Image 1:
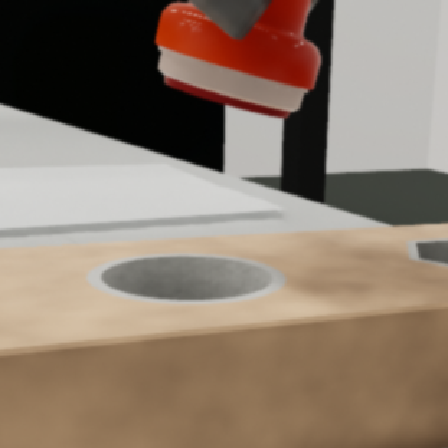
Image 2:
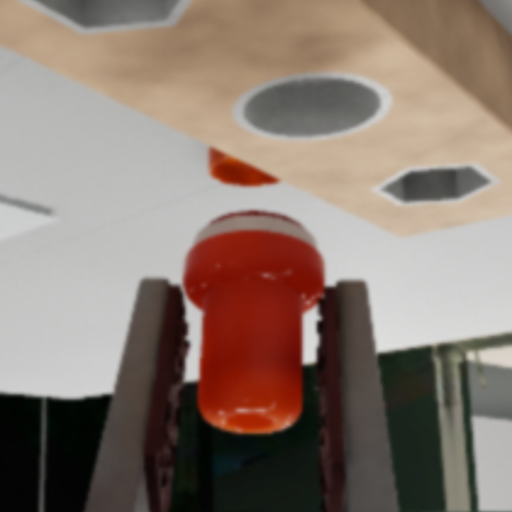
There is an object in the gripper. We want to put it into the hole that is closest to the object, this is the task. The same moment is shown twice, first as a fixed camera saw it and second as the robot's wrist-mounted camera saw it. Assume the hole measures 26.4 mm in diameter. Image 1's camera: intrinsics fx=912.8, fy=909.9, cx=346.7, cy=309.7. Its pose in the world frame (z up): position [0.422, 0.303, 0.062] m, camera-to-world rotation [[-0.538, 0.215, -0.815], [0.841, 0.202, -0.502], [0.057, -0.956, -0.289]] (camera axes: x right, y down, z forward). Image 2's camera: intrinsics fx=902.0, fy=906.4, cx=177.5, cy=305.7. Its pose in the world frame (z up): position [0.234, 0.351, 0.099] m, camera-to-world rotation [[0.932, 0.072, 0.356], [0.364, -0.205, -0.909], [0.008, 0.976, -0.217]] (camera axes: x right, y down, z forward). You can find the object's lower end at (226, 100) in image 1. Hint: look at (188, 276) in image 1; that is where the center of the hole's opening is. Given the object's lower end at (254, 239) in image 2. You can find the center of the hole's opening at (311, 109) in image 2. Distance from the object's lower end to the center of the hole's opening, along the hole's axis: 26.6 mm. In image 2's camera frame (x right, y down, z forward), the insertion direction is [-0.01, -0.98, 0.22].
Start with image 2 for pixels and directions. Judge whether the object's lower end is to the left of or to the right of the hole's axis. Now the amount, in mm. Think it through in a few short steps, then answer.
Leading end at (254, 239), hole at (311, 109)
Gap along the axis ≈ 26.6 mm
Pushed straight in, it lands at (251, 105)
Its miss has a component of 59.9 px left
Scale that way ≈ 5.22 px/mm
Offset = 59.9 / 5.22 = 11.5 mm
So: Left, 11.5 mm
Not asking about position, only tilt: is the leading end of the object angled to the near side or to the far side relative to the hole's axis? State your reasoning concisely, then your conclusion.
If it were straight, the object would be seen about 73° from end-on
It's seen about 61° from end-on
Its back end leans 73 - 61 = 12° to the near side, so its leading end points to the far side
So: Far side
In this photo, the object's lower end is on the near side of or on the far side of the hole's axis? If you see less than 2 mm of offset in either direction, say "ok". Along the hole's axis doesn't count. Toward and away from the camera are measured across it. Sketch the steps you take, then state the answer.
Image 2: leading end at (254, 239), hole at (311, 109)
Image 1: leading end at (226, 100), hole at (188, 276)
Let g be the gap along the axis, d the offset away from image 2's camera, and s the offset to the right in image 2
s ≈ -11.5 mm
In image 2 it looks 22.6 mm out along the axis: 0.91 g + 0.41 d + 0.01 s = 22.6
In image 1 it looks 5.9 mm across the axis (right is positive): -0.97 d - 0.23 s = 5.9
Solving: g = 26.5 mm, d = -3.4 mm
So: Near side
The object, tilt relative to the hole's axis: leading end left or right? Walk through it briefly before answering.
Leading end at (254, 239)
30 mm back along its center line: (250, 392)
If it were straight, that would be at (259, 401)
The difference has a component of 7.4 px left
At about 5.73 px/mm, that's 7.4 / 5.73 = 1.3 mm
Its back end leans asin(1.3 / 30) = 2° that way, so its leading end points right
So: Right
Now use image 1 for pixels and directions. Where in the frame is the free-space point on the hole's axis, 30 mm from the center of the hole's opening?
(189, 79)
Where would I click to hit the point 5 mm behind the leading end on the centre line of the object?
(234, 69)
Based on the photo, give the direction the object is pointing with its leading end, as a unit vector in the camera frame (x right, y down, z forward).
[-0.28, 0.93, 0.25]
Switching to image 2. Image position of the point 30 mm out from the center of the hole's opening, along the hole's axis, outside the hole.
(317, 259)
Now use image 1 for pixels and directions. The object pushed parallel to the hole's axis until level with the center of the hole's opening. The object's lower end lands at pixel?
(223, 260)
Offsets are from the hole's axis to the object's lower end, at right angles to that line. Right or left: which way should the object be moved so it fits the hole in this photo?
left
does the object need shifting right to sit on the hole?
no
